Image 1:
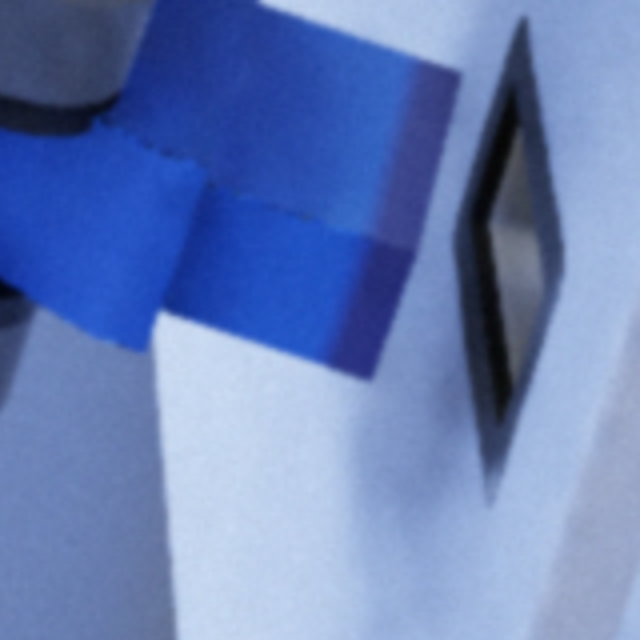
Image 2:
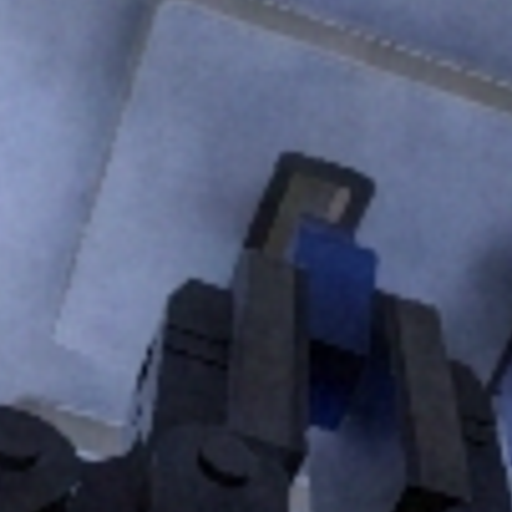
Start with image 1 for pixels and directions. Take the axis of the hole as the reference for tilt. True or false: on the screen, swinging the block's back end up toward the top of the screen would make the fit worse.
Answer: True
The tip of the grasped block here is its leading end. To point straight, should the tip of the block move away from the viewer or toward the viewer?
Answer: away
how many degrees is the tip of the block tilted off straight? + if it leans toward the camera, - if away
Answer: +8°
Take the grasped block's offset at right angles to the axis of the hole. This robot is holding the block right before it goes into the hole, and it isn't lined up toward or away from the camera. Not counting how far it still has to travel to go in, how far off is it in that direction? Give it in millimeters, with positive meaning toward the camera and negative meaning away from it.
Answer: +3.0 mm
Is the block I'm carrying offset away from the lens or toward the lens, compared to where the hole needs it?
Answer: It's offset toward the lens.
